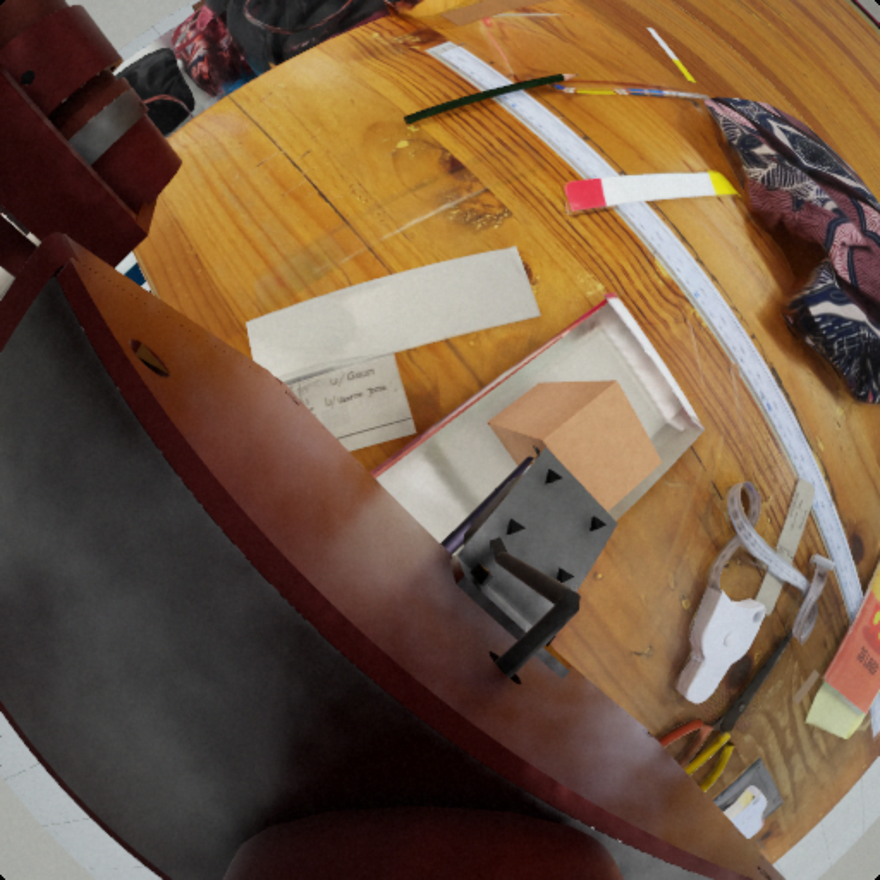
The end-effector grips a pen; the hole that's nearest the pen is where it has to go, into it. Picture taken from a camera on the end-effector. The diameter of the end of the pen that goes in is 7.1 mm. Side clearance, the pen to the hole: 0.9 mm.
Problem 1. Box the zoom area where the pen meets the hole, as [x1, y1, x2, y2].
[430, 360, 610, 540]
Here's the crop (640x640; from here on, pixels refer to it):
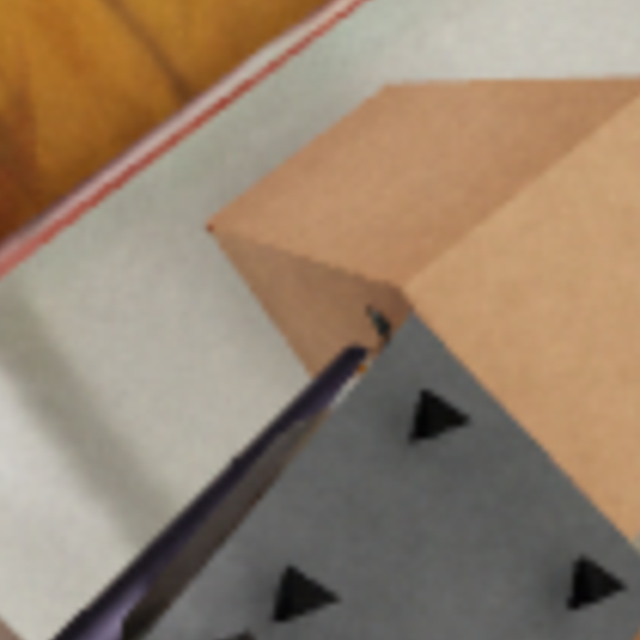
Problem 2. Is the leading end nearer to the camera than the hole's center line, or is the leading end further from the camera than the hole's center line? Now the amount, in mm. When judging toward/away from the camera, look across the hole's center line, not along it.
Unclear from this view: probably between 7 mm nearer and 8 mm further. I'd look again from closer, or from another side.
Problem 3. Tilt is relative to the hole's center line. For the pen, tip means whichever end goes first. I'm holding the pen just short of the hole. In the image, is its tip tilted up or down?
Up
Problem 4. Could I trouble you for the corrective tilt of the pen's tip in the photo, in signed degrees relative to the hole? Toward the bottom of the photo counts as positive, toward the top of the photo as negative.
+8.0°
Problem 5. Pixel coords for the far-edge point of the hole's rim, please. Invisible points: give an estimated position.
[389, 346]
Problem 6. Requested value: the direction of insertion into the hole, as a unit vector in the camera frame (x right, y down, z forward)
[0.80, -0.60, 0.04]
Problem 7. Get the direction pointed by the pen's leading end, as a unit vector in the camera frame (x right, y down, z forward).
[0.71, -0.70, 0.05]
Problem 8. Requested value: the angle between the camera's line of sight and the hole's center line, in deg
78.4
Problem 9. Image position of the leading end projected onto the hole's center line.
[375, 357]
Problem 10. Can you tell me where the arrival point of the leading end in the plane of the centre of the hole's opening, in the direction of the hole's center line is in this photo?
[391, 343]
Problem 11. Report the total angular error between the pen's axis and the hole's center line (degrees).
8.0
